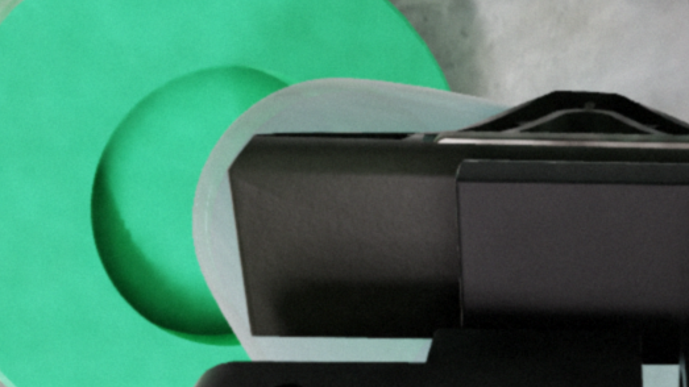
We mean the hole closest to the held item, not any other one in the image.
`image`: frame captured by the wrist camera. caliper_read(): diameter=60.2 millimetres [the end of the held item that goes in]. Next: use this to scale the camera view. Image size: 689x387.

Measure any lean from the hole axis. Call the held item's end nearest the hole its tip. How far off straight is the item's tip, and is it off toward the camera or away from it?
5.0°, toward the camera

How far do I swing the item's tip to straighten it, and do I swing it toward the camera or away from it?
5.0°, away from the camera

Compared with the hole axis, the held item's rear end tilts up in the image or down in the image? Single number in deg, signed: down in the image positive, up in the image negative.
+8.9

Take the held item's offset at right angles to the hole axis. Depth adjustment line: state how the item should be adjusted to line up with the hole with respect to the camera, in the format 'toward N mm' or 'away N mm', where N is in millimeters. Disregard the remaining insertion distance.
toward 8.2 mm

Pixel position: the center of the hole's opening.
(240, 208)

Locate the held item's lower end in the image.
(322, 207)

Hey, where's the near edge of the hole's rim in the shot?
(98, 163)

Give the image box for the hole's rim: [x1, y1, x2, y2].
[90, 65, 370, 345]

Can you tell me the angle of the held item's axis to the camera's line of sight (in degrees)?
31.9

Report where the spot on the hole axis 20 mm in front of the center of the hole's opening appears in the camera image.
(278, 221)

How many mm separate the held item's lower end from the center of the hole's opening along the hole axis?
20.4 mm

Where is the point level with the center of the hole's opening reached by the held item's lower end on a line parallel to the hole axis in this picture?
(282, 195)
